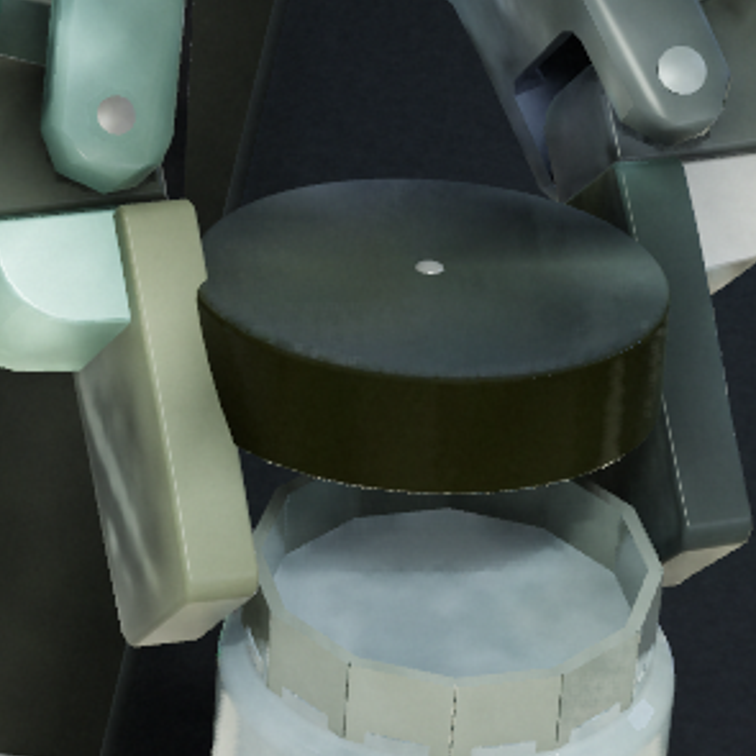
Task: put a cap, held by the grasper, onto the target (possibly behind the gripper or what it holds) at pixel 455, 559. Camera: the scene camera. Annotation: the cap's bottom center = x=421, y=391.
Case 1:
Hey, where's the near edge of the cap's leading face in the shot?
x=411, y=495

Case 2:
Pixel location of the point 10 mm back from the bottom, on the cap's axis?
x=428, y=292

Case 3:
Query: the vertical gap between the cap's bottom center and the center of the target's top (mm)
11.5 mm

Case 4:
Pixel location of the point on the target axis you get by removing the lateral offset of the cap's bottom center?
x=464, y=457

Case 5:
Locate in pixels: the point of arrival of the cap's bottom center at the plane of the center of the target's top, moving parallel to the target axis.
x=413, y=492

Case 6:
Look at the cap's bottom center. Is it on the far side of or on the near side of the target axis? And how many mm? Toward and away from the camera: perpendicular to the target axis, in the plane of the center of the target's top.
far side, 10.0 mm

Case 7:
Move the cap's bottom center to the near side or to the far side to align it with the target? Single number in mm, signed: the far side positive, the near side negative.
-10.0

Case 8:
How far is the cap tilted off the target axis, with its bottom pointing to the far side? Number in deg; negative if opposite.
-10

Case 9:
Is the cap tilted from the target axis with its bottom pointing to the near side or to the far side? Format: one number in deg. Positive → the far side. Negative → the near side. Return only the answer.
-10

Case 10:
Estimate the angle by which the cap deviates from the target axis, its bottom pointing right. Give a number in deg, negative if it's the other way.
1
